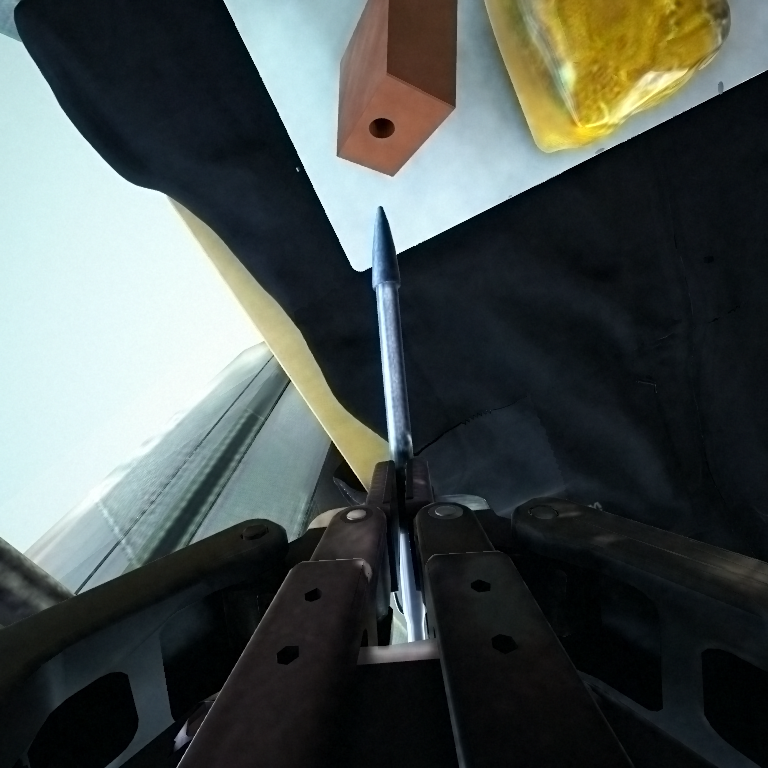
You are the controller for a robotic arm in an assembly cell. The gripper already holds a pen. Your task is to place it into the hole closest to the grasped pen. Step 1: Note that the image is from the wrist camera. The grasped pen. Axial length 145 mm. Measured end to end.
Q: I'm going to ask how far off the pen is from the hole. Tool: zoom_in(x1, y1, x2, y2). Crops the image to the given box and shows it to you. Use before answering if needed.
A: zoom_in(240, 110, 460, 330)
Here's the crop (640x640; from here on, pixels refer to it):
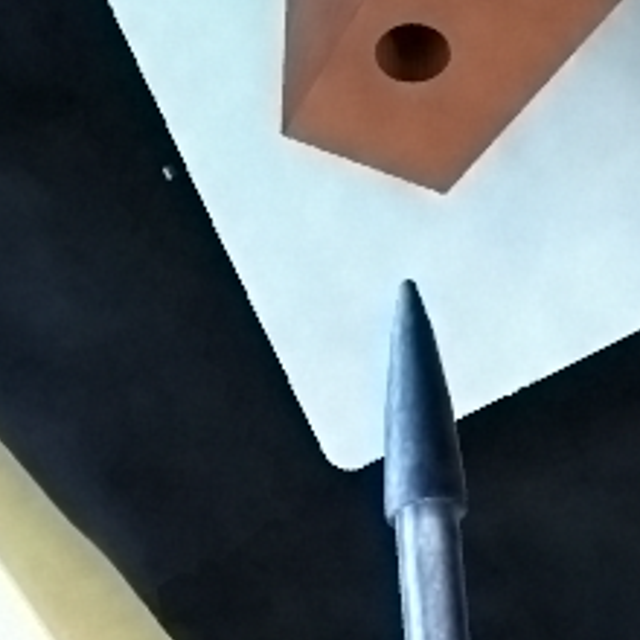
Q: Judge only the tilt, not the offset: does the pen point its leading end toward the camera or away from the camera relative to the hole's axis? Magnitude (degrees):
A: away, 4°
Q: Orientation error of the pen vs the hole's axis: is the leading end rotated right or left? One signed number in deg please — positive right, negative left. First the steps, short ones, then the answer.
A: Leading end at (407, 284)
30 mm back along its center line: (427, 518)
If it were straight, that would be at (400, 526)
The difference has a component of 26.7 px right
At about 8.41 px/mm, that's 26.7 / 8.41 = 3.2 mm
Its back end leans asin(3.2 / 30) = 6° that way, so its leading end points left
So: -6
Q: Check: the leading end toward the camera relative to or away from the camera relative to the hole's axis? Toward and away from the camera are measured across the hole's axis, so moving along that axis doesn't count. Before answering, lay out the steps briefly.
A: Leading end at (407, 284), hole at (412, 54)
Gap along the axis ≈ 25.0 mm
Pushed straight in, it lands at (413, 88)
Its miss has a component of 34.0 px away from the camera
Scale that way ≈ 6.15 px/mm
Offset = 34.0 / 6.15 = 5.5 mm
So: away
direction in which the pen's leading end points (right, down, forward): [-0.08, -0.99, 0.14]
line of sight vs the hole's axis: 51°
